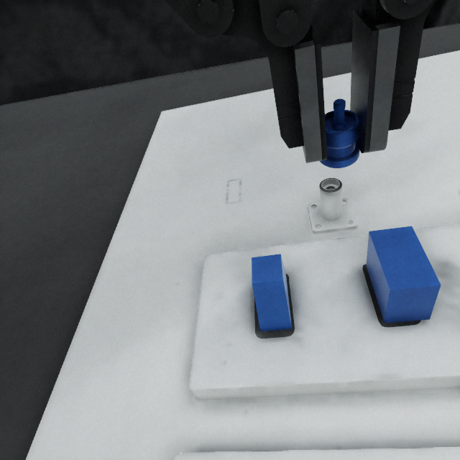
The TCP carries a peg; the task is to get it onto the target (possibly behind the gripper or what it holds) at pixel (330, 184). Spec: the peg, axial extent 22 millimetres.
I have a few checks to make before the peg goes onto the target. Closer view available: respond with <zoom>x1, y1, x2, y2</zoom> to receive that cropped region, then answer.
<zoom>260, 70, 430, 240</zoom>
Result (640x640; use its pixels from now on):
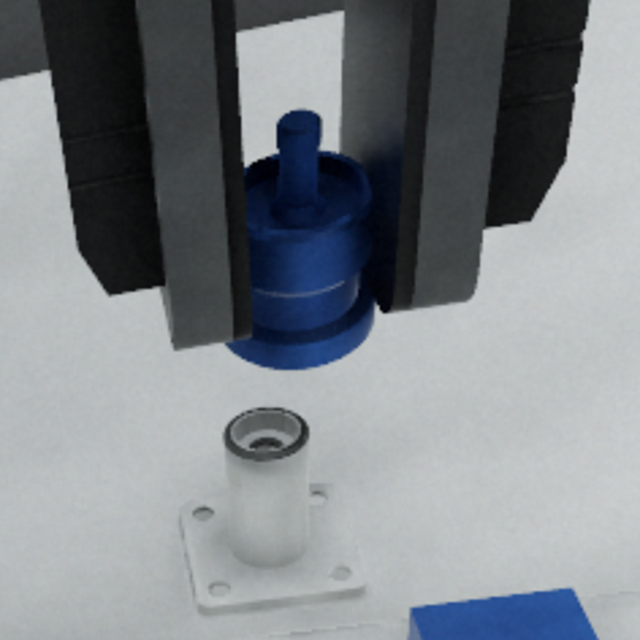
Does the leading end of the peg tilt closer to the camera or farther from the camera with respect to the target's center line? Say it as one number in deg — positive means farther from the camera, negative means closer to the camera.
8
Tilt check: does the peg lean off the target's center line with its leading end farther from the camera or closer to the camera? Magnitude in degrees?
farther, 8°
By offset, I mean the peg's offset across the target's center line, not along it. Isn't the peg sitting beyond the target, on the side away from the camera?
Yes
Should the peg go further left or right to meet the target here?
left
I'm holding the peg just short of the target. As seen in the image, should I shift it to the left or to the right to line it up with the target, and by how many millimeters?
To the left, 2.9 mm
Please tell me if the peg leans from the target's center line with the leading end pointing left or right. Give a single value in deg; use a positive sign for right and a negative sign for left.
-1
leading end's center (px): [294, 322]
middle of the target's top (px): [265, 430]
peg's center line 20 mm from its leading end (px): [299, 141]
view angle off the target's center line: 52°
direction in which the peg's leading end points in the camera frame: [0.22, 0.61, 0.76]
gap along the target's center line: 11.0 mm
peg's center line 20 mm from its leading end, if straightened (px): [293, 125]
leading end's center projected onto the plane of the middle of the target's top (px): [295, 414]
